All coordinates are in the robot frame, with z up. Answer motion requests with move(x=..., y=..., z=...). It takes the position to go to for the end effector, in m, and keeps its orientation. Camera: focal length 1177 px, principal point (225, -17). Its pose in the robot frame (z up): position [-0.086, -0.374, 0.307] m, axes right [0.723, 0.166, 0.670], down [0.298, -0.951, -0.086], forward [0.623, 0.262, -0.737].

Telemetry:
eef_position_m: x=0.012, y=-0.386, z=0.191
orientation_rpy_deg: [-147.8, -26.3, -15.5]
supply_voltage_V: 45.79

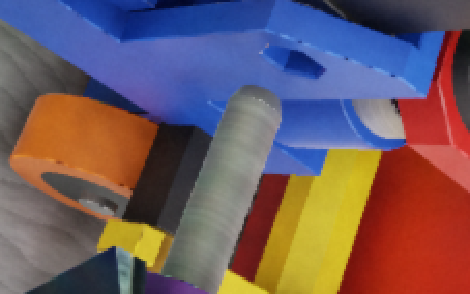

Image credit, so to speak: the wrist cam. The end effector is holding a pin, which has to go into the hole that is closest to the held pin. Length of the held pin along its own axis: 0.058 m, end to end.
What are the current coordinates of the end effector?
x=0.012, y=-0.386, z=0.191
